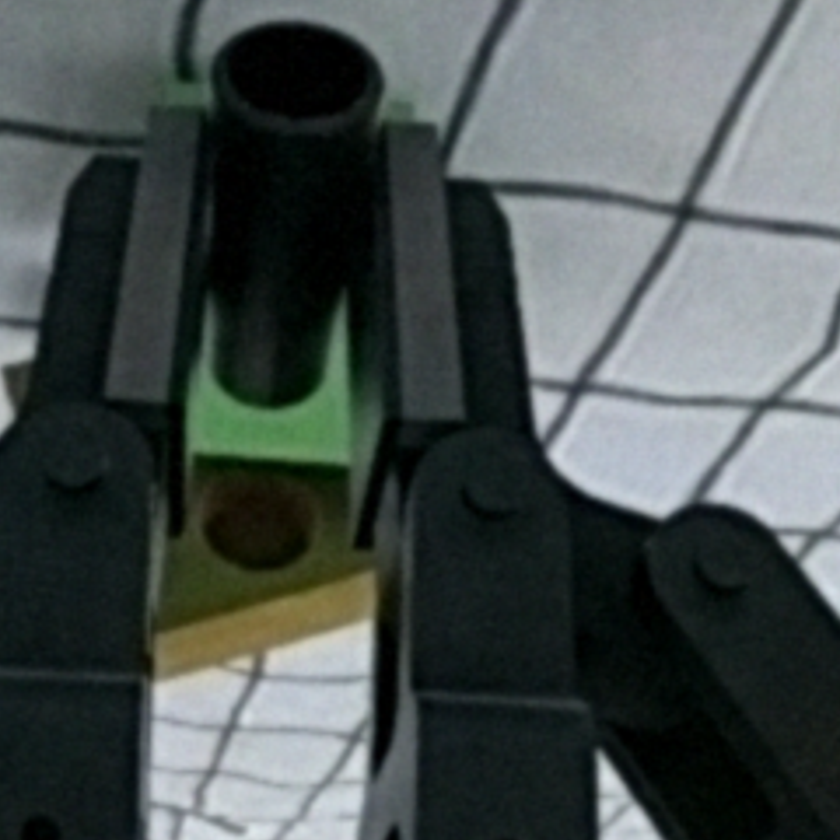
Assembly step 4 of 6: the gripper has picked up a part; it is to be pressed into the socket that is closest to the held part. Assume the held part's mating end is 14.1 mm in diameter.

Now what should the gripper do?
Swing the part's back end 2° toward the camera, pivoting on its leading end. Shift the part 1.4 mm right and 4.5 mm away from the camera. Then slide it straight in.
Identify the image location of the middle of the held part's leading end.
(267, 363)
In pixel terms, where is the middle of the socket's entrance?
(258, 518)
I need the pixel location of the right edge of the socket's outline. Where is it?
(317, 525)
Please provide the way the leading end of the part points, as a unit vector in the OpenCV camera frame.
[-0.05, 0.67, 0.74]
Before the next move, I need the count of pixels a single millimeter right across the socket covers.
7.0
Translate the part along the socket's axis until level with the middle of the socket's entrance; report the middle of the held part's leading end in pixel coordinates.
(245, 544)
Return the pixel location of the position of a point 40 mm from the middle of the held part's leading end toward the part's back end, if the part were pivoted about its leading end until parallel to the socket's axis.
(298, 111)
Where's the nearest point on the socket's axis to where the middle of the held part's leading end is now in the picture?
(284, 334)
